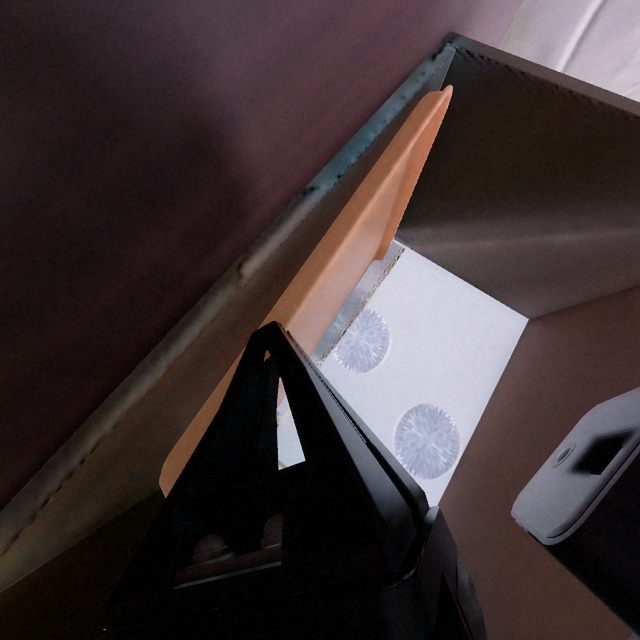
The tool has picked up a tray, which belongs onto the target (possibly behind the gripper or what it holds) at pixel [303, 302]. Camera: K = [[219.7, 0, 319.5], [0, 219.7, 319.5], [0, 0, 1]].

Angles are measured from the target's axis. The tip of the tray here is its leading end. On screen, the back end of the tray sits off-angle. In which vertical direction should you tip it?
Down
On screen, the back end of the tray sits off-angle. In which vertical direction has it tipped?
Up
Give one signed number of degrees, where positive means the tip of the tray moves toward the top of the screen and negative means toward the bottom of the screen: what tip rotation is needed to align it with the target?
4
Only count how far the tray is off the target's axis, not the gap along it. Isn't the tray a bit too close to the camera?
No
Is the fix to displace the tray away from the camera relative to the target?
No
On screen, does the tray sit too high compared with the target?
Yes
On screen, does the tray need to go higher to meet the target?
No
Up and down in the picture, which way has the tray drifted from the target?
Up
